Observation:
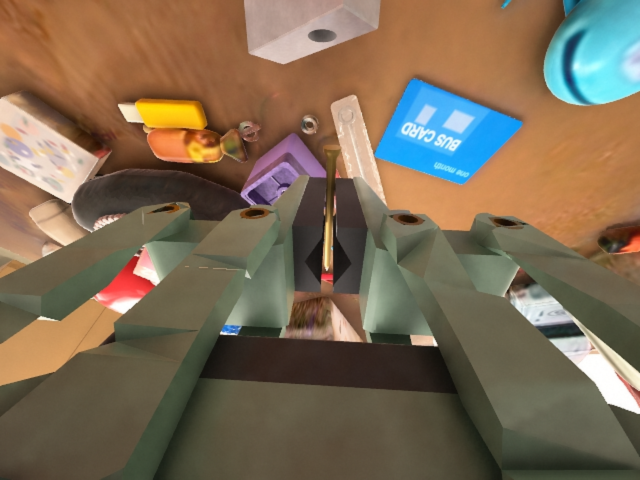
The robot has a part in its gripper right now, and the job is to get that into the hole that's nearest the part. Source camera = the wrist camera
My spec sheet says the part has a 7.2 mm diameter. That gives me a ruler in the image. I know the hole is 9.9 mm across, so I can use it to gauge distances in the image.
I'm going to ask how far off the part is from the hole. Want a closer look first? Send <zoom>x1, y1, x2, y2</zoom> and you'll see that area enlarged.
<zoom>180, 0, 430, 250</zoom>
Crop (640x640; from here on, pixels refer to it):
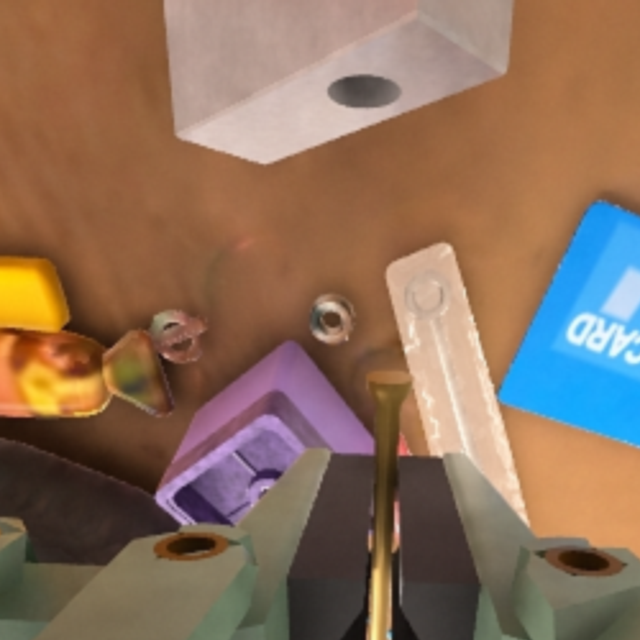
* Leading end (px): (389, 377)
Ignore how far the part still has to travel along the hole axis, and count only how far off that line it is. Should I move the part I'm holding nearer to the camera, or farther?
I should move it farther.
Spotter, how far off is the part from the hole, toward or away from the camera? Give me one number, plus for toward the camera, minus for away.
+3 mm
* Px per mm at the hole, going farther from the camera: 3.4
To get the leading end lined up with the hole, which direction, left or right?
Left
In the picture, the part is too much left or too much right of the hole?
Too much right
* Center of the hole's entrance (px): (364, 92)
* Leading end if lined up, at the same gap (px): (360, 376)
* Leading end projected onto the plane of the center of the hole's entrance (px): (398, 81)
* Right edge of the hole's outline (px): (401, 92)
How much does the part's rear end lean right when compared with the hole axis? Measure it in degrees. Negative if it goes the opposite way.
-1
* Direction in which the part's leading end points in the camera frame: [0.01, -0.79, -0.61]
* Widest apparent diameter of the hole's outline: 74 px
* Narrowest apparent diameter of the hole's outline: 33 px
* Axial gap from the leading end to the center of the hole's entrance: 35 mm
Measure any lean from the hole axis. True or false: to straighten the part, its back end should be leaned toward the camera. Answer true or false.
true
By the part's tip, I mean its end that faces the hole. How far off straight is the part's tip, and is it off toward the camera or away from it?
16°, toward the camera
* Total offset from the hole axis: 5 mm
